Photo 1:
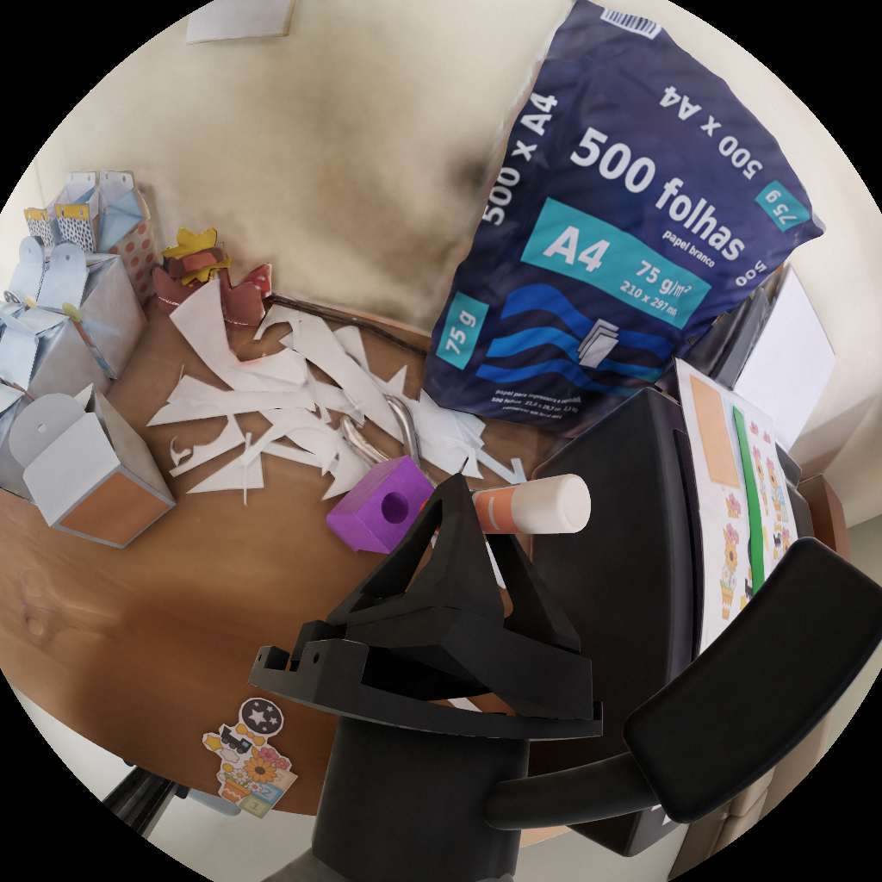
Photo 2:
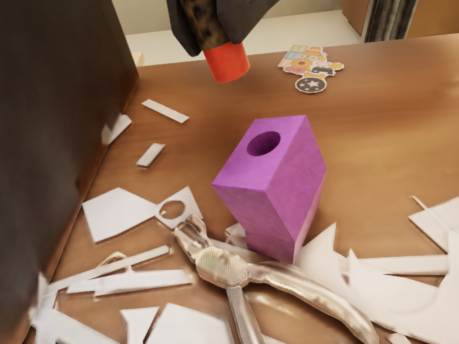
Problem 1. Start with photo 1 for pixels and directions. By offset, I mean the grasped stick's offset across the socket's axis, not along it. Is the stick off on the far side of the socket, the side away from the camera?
No
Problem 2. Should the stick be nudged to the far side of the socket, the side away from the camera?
Yes
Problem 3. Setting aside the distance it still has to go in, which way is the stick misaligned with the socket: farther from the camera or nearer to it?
Nearer
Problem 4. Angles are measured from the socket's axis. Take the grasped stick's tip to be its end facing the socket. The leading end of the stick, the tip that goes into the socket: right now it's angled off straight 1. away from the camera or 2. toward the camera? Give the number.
1
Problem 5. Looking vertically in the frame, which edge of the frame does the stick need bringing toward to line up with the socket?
The top edge
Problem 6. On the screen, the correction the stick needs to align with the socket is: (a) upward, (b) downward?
(a) upward
